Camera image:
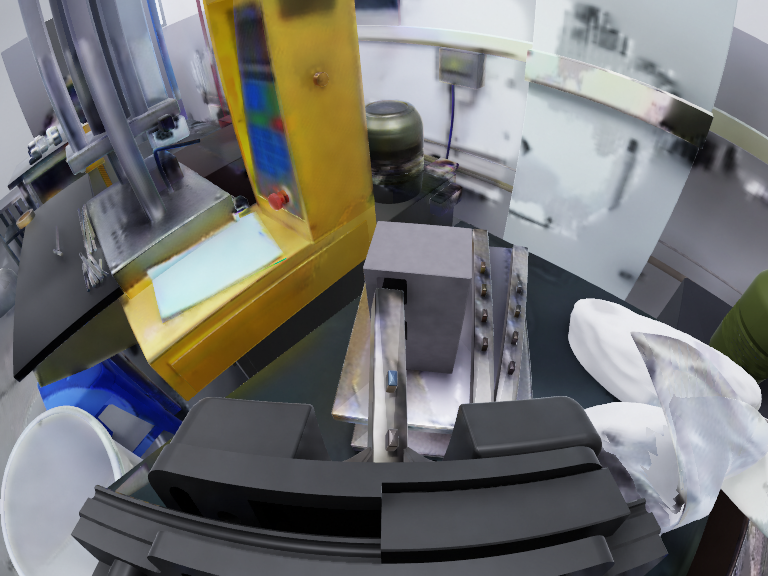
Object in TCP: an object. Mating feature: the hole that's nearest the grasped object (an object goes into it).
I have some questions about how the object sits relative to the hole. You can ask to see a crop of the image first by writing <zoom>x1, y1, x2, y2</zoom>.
<zoom>260, 250, 470, 460</zoom>
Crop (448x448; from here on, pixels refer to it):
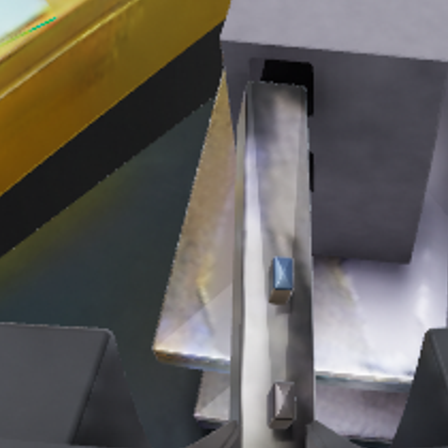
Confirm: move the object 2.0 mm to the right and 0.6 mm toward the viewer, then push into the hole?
No. Swing the object's rear end 10.1 deg to the left, pivoting on its leading end. Roll it 11.4 deg anticlockwise, as seen from its rear end. Then make that move, and guide it straight in.
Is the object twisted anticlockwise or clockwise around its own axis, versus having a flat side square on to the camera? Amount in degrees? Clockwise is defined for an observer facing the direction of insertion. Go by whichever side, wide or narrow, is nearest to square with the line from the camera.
clockwise, 8.5 deg
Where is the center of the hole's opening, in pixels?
(282, 88)
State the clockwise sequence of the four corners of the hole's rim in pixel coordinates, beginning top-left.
(248, 57), (313, 63), (313, 117), (253, 111)
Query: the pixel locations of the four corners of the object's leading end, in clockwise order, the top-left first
(246, 77), (306, 83), (292, 130), (237, 125)
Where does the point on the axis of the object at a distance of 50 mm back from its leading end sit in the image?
(270, 271)
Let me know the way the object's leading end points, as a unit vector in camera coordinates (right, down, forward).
[0.00, -0.76, 0.64]
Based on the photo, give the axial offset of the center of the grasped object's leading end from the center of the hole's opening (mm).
6.4 mm
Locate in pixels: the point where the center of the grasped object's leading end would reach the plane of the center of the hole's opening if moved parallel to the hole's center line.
(274, 88)
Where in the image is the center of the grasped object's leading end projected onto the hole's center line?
(278, 105)
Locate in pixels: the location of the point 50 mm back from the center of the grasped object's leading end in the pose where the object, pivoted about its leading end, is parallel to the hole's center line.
(233, 265)
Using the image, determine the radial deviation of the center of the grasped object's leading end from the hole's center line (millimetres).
2.1 mm
